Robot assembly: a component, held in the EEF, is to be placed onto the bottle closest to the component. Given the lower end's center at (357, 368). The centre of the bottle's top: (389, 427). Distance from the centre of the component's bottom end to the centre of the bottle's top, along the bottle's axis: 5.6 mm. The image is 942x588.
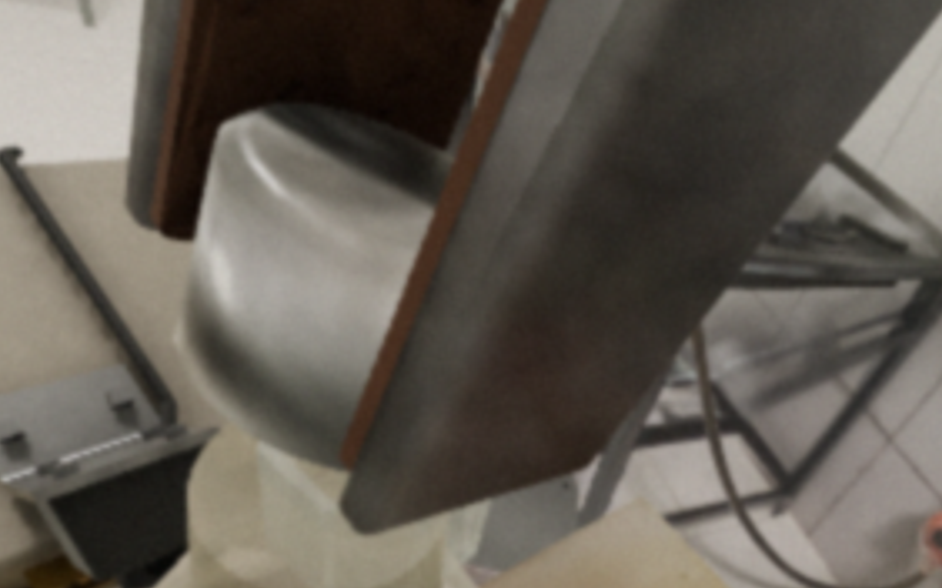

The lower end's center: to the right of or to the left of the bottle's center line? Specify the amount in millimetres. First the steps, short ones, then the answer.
Lower end at (357, 368), bottle at (389, 427)
Gap along the axis ≈ 5.6 mm
Pushed straight on, it lands at (356, 408)
Its miss has a component of 34.4 px left
Scale that way ≈ 10.18 px/mm
Offset = 34.4 / 10.18 = 3.4 mm
Answer: 3.4 mm left
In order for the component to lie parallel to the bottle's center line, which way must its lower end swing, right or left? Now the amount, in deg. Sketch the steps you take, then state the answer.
Lower end at (357, 368)
20 mm back along its center line: (426, 194)
If it were straight, that would be at (363, 183)
The difference has a component of 64.6 px right
At about 13.12 px/mm, that's 64.6 / 13.12 = 4.9 mm
Its top leans asin(4.9 / 20) = 14° that way, so its lower end points left
Answer: 14° right
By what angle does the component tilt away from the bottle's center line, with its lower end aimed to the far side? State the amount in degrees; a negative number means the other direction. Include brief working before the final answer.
If it were straight, the component would be seen about 48° from end-on
It's seen about 54° from end-on
Its top leans 54 - 48 = 6° to the far side, so its lower end points to the near side
Answer: -6
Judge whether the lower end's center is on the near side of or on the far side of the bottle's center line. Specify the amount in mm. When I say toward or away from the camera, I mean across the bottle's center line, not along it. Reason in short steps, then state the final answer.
Lower end at (357, 368), bottle at (389, 427)
Gap along the axis ≈ 5.6 mm
Pushed straight on, it lands at (356, 408)
Its miss has a component of 16.7 px to the far side
Scale that way ≈ 6.63 px/mm
Offset = 16.7 / 6.63 = 2.5 mm
Answer: 2.5 mm to the far side
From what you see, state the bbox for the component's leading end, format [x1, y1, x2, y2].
[174, 277, 497, 477]
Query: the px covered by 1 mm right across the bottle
10.1
